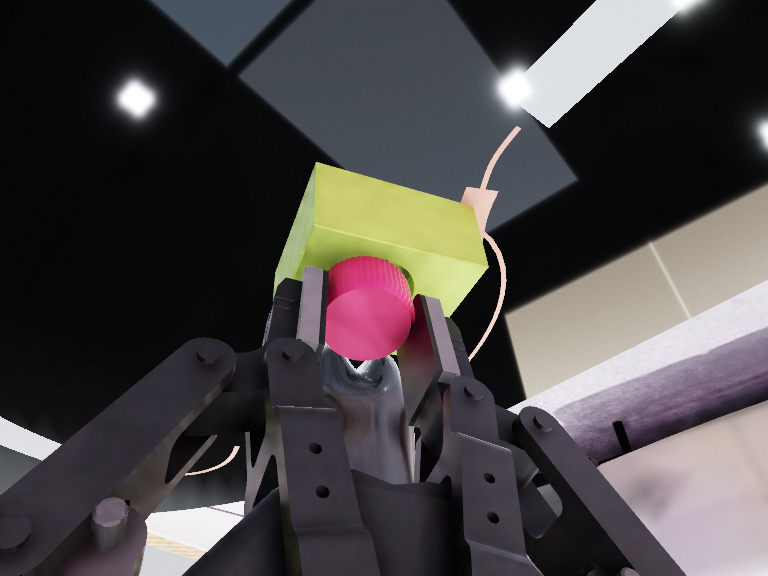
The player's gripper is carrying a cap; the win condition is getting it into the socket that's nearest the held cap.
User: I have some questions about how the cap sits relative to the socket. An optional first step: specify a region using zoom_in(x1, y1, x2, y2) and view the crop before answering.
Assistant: zoom_in(280, 210, 480, 410)
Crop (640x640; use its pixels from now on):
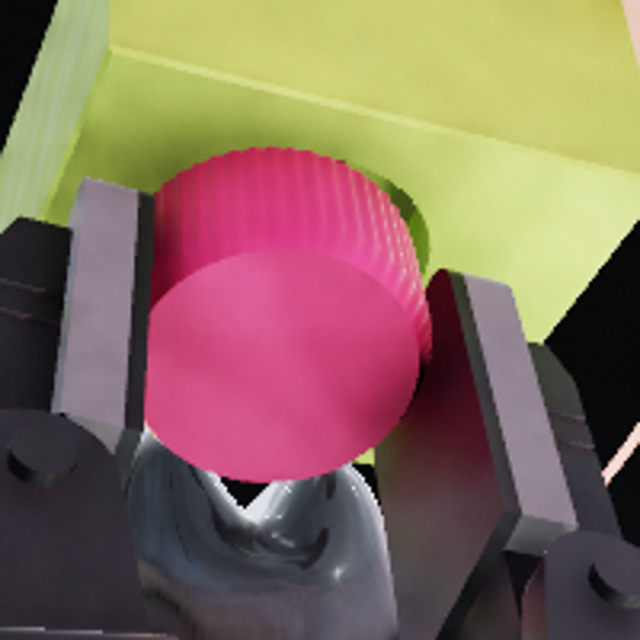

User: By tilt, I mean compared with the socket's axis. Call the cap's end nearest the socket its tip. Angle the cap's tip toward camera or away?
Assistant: toward

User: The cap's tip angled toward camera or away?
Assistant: away

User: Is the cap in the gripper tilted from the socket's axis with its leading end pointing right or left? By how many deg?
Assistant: 2° left

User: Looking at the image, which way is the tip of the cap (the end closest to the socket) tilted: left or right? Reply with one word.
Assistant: left

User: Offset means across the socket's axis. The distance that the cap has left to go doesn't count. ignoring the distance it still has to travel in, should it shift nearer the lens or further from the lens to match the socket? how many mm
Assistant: further from the lens, 4.7 mm
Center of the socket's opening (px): [281, 257]
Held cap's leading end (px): [266, 277]
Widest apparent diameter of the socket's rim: 300 px
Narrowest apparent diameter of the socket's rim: 193 px
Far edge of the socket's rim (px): [285, 348]
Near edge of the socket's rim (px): [276, 154]
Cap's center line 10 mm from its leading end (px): [272, 334]
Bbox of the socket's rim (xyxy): [130, 154, 429, 348]
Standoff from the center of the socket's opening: 6.5 mm
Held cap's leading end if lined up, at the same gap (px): [283, 305]
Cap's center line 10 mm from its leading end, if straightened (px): [270, 355]
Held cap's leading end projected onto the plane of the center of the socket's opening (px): [264, 229]
